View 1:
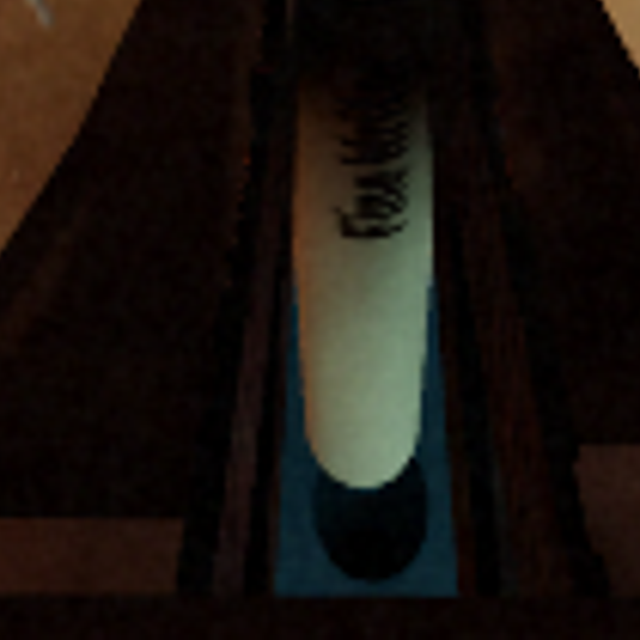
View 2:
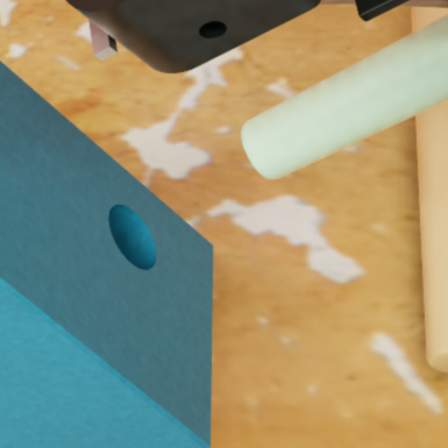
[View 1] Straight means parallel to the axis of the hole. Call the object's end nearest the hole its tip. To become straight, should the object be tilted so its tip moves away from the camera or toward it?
It should be tilted so its tip moves away from the camera.

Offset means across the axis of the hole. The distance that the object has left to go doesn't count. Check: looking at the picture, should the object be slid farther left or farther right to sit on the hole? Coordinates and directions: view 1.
Farther right

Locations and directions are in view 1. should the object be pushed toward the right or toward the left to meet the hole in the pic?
toward the right

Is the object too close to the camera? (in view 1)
Yes.
